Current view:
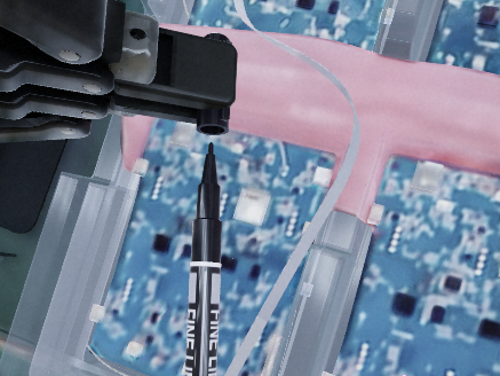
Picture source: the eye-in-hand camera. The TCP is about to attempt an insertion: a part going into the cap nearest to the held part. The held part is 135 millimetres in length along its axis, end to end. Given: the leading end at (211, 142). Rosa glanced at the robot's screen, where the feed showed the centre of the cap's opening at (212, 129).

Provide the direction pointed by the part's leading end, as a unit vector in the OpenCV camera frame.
[0.04, -0.99, 0.12]
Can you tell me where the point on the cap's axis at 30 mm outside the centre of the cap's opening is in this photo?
(207, 217)
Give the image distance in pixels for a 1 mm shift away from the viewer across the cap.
1.0
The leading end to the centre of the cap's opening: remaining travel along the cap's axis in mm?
5 mm
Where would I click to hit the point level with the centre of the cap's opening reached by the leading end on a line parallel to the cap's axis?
(212, 127)
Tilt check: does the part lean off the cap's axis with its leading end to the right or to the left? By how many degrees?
1° left
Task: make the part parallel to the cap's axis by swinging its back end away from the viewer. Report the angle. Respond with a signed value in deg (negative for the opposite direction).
0
